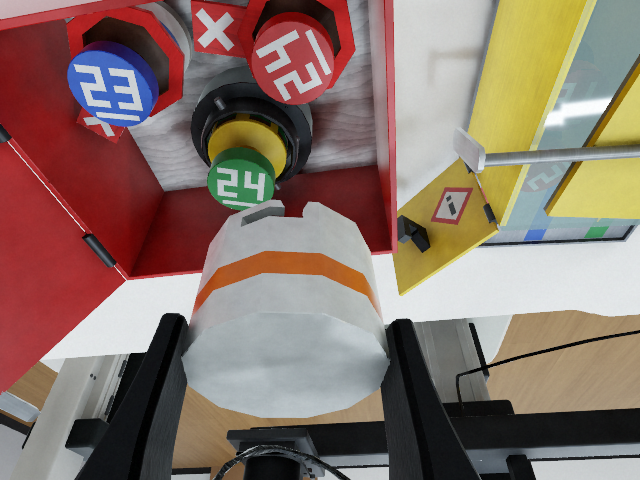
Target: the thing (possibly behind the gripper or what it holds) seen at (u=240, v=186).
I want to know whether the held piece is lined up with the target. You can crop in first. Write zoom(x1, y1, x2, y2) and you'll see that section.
zoom(90, 100, 470, 480)
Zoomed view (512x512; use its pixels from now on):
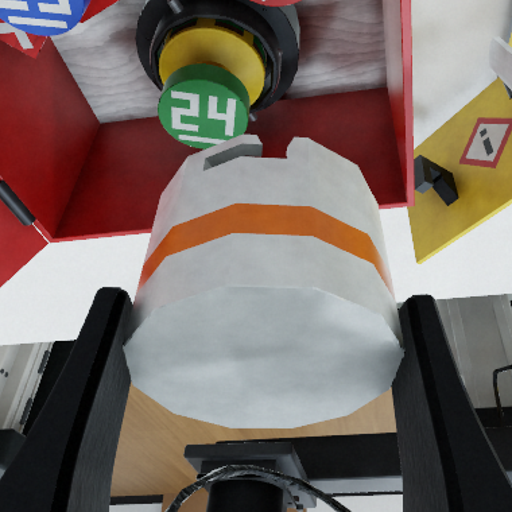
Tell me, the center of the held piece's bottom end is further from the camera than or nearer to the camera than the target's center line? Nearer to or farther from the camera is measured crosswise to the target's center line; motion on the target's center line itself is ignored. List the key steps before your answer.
Leading end at (270, 219), target at (203, 117)
Gap along the axis ≈ 51.8 mm
Pushed straight on, it lands at (277, 109)
Its miss has a component of 19.2 px nearer to the camera
Scale that way ≈ 2.12 px/mm
Offset = 19.2 / 2.12 = 9.1 mm
Final answer: Nearer
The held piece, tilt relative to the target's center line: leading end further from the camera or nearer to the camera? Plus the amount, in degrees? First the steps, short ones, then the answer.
Leading end at (270, 219)
30 mm back along its center line: (267, 303)
If it were straight, that would be at (264, 309)
The difference has a component of 5.6 px nearer to the camera
At about 2.04 px/mm, that's 5.6 / 2.04 = 2.7 mm
Its back end leans asin(2.7 / 30) = 5° that way, so its leading end points further from the camera
Final answer: 5° further
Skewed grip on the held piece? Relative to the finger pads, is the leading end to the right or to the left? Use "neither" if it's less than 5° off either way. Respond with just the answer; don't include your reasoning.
neither
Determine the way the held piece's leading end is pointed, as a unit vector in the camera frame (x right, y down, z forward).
[-0.03, -0.67, 0.74]
